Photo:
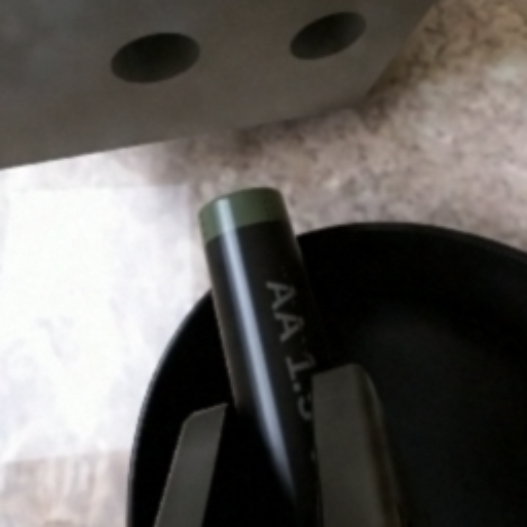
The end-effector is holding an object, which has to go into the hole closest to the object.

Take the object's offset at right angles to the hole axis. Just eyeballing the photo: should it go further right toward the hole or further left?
It should go further left.

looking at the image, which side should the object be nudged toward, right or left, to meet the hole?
left

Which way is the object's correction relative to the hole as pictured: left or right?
Left

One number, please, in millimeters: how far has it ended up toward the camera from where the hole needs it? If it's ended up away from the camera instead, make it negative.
-6.6 mm

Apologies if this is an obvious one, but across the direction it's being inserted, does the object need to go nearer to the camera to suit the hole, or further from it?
nearer

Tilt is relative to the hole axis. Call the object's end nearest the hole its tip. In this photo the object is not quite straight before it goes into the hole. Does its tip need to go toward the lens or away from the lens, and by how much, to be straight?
Toward the lens, 2°

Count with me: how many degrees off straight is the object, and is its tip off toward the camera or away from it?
2 degrees, away from the camera.

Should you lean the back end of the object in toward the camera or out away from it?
away
